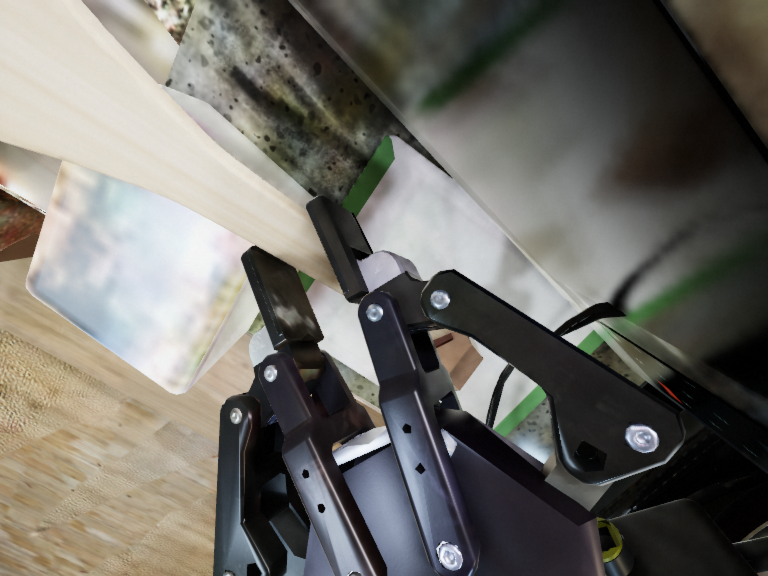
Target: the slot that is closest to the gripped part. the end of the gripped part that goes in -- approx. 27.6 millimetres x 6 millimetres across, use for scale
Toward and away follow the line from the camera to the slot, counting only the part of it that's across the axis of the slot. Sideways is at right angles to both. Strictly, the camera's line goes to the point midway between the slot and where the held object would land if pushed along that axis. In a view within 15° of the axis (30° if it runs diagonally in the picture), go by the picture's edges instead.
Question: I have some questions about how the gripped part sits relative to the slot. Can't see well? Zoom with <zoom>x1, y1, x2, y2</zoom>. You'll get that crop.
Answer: <zoom>390, 250, 520, 380</zoom>
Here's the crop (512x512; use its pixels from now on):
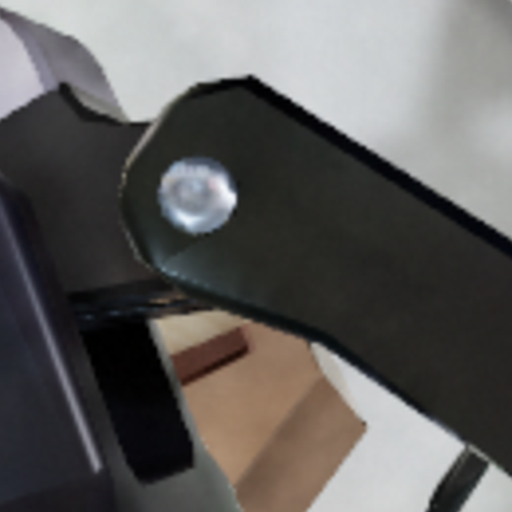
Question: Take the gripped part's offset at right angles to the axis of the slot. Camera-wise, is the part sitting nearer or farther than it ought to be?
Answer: nearer
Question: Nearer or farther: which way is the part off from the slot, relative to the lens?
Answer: Nearer
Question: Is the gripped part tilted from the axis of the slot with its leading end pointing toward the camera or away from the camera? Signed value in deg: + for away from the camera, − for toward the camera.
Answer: 12
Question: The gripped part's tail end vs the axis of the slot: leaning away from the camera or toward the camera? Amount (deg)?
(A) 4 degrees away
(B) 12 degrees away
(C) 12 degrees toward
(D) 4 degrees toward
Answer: C
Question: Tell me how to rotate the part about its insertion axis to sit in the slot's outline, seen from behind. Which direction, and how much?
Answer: Counterclockwise, 5 degrees
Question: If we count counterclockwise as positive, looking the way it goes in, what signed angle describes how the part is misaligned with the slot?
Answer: -5°
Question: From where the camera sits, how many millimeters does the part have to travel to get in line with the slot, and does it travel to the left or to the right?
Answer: 12.1 mm, to the left
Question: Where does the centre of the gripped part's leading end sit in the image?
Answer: (216, 321)
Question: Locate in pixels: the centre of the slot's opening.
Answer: (171, 368)
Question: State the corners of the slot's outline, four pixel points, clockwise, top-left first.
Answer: (96, 384), (234, 313), (251, 352), (108, 424)
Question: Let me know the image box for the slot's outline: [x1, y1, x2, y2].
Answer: [96, 313, 251, 424]
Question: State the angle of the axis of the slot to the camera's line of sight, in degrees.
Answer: 36
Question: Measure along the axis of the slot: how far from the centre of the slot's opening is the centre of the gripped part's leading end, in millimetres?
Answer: 15.9 mm
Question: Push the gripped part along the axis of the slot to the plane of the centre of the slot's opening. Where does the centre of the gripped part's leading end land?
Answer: (249, 359)
